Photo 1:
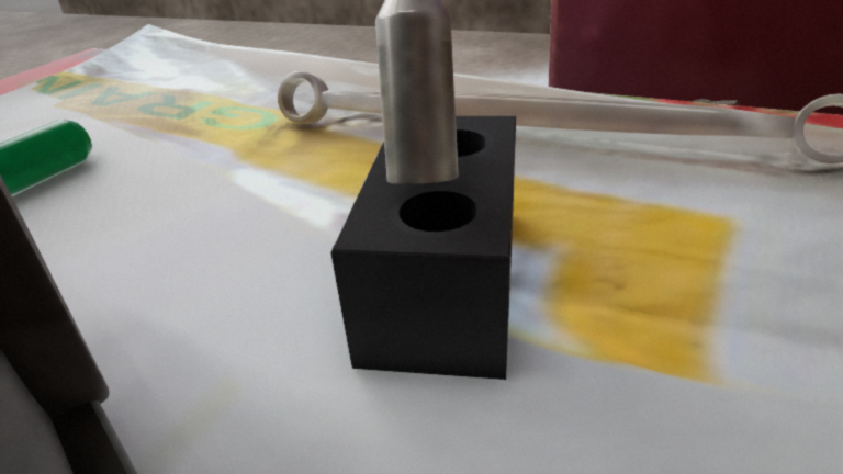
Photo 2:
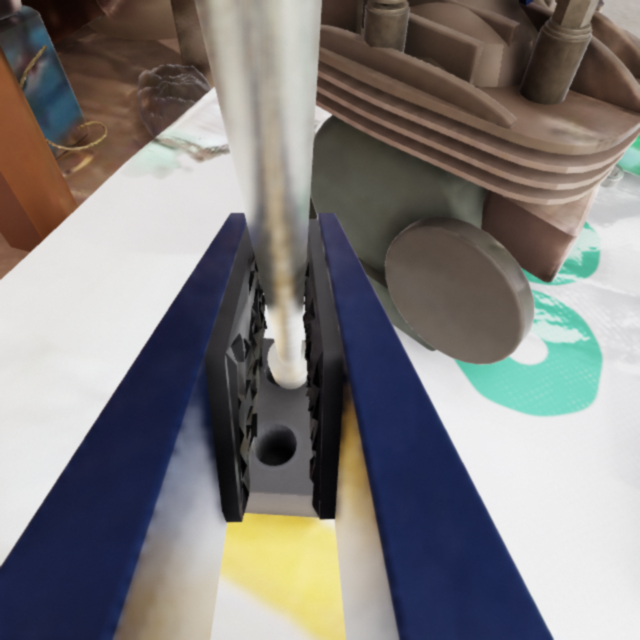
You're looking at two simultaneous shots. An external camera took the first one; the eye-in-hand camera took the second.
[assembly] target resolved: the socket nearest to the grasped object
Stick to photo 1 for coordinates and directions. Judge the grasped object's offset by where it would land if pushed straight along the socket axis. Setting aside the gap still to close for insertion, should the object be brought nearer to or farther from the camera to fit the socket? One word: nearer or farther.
nearer
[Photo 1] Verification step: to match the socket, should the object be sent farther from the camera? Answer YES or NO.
NO
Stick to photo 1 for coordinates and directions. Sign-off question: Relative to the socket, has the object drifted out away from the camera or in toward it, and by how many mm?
Out away from the camera, 5 mm
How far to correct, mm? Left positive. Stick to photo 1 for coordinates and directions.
-3 mm
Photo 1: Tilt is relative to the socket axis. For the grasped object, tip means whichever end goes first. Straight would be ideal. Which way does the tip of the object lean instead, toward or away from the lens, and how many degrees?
Toward the lens, 22°
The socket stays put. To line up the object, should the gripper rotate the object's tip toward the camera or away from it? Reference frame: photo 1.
Rotate the tip 22° away from the camera.
